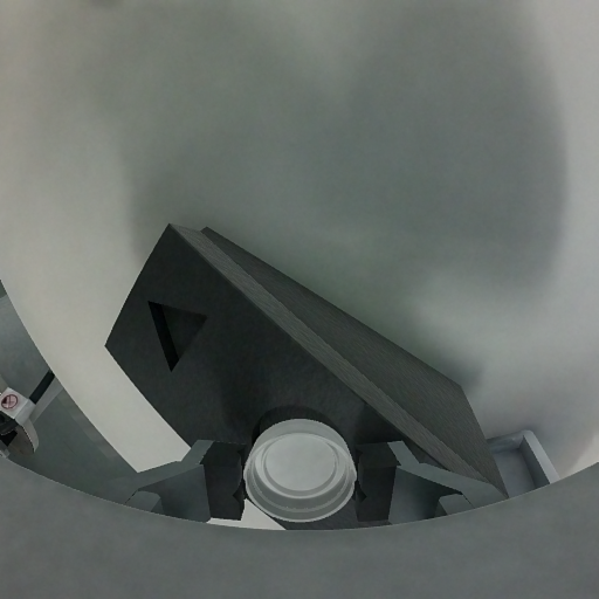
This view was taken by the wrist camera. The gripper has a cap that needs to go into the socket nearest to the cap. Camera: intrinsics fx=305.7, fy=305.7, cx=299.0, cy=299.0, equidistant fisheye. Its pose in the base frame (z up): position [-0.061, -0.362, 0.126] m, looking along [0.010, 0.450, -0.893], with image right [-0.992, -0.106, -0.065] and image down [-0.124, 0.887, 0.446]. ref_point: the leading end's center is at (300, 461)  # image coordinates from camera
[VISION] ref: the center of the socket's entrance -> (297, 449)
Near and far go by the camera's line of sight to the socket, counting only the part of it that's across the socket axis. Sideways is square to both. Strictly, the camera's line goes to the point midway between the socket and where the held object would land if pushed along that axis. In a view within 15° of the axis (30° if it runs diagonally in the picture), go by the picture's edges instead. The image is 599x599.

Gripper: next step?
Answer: Tilt the cap's rear end 12° left and 9° away from the camera, pivoting on its leading end. Shift the cap 3 mm left and 1 mm toward the camera. Then guide it straight in.
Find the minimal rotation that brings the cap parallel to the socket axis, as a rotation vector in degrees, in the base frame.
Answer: [-5, 13, 6]
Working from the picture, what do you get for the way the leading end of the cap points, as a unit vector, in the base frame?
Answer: [0.00, 0.45, -0.89]
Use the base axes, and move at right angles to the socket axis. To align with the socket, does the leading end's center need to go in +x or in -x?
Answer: +x
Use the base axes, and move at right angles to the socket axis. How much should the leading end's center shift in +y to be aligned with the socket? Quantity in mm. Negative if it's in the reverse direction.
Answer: -1
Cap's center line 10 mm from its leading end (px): (299, 478)
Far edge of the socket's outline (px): (280, 481)
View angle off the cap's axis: 30°
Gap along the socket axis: 4 mm
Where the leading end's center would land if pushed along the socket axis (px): (303, 455)
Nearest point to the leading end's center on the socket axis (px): (293, 456)
